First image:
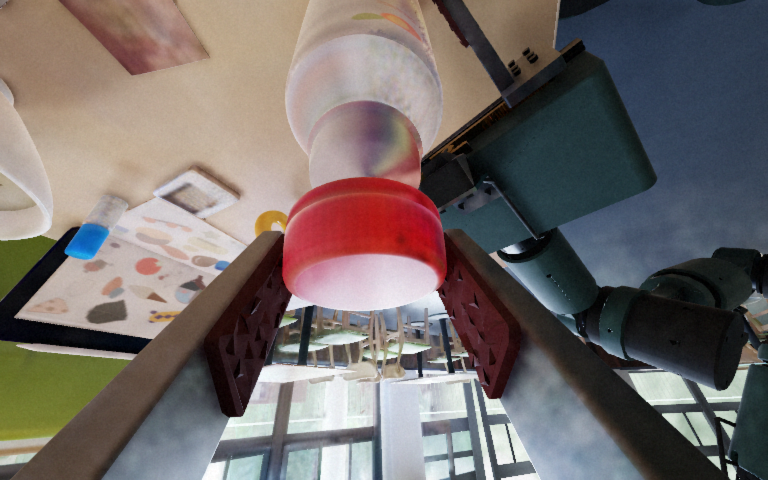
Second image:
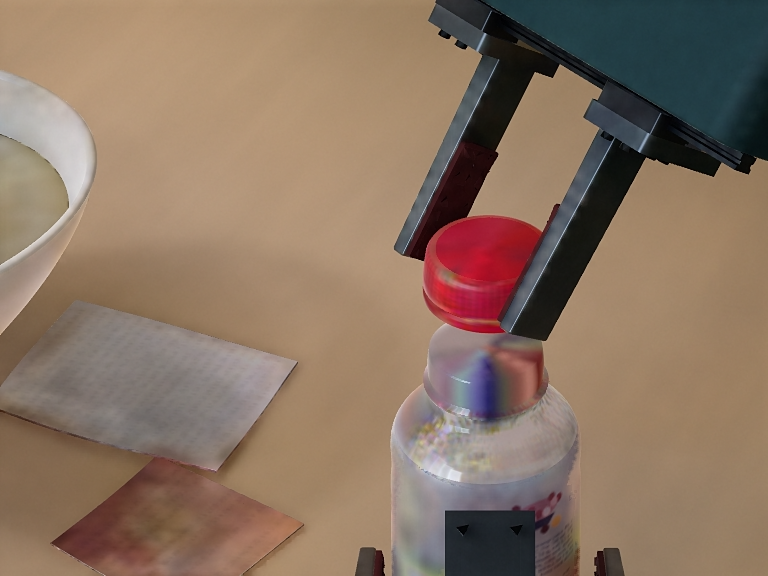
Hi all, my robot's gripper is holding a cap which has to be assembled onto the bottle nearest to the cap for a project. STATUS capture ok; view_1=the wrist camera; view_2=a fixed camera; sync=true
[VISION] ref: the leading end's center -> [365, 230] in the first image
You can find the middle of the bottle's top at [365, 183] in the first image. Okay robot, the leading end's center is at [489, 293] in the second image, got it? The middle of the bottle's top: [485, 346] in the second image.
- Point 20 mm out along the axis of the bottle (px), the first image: [365, 234]
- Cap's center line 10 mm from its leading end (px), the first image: [366, 262]
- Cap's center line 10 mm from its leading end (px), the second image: [489, 267]
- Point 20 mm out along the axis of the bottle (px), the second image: [485, 294]
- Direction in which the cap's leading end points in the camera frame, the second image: [0.01, 0.80, 0.59]
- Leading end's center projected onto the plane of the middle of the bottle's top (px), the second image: [489, 344]
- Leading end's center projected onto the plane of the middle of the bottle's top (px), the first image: [365, 180]

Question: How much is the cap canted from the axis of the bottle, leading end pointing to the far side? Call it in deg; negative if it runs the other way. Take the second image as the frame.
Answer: 1

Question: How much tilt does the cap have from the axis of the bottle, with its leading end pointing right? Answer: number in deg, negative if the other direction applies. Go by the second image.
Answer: -1

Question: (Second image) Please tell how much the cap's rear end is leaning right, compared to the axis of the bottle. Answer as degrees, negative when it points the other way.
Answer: 1

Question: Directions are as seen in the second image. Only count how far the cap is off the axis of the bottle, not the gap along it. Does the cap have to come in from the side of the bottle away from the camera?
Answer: Yes

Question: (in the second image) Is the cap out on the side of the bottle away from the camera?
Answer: Yes
